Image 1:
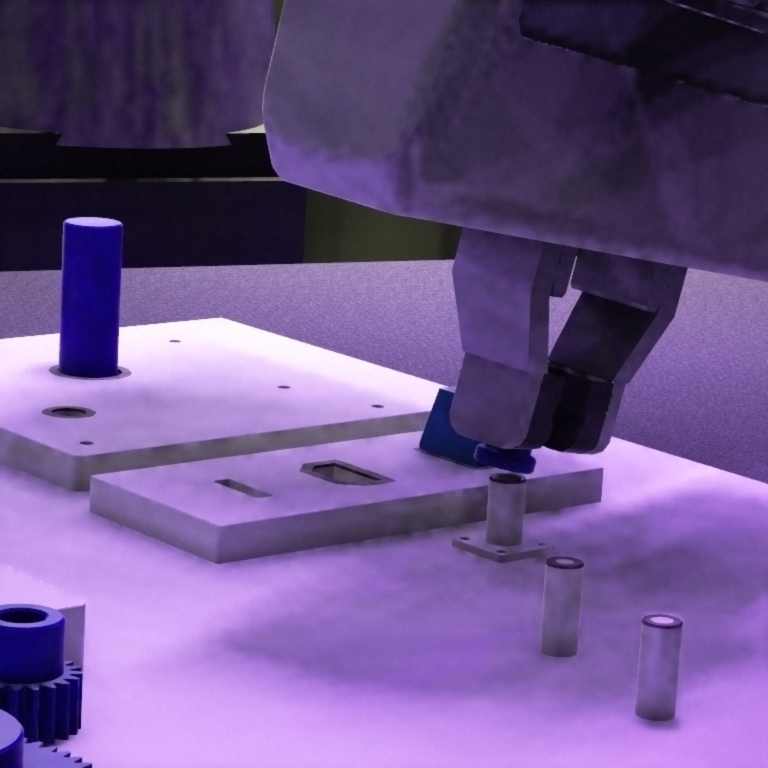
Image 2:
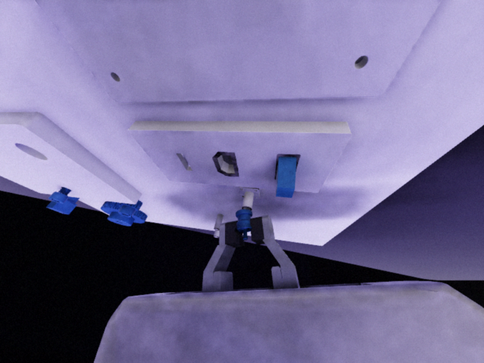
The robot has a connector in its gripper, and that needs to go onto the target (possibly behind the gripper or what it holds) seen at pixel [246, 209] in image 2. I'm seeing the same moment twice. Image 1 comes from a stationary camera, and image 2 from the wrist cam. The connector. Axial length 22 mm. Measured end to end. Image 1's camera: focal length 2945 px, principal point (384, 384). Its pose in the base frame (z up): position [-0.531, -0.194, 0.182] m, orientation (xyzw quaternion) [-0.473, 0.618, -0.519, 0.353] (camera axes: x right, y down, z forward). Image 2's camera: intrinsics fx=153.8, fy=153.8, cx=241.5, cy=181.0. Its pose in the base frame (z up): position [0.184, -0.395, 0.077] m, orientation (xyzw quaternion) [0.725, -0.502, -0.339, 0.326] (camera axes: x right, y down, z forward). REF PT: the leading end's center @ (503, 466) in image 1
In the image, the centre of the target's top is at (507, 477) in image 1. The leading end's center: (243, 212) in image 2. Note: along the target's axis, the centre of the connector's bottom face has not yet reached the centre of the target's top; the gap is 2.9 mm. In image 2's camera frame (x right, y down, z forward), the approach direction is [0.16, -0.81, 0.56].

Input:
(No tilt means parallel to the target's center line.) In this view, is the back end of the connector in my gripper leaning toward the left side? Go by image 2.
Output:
No
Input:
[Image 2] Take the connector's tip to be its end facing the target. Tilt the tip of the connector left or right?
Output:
Right
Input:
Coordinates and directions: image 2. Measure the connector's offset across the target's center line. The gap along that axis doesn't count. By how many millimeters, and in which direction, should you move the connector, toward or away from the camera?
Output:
1 mm toward the camera
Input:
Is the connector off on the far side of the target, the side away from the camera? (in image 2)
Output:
Yes
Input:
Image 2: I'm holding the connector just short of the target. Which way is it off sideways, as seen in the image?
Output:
Left.
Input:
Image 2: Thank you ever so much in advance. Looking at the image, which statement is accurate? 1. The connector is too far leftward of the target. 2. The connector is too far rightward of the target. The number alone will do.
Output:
1
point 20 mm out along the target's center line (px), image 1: (513, 390)
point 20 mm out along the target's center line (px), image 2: (242, 233)
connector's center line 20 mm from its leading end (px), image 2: (245, 237)
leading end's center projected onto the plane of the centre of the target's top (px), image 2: (244, 209)
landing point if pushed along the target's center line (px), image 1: (502, 478)
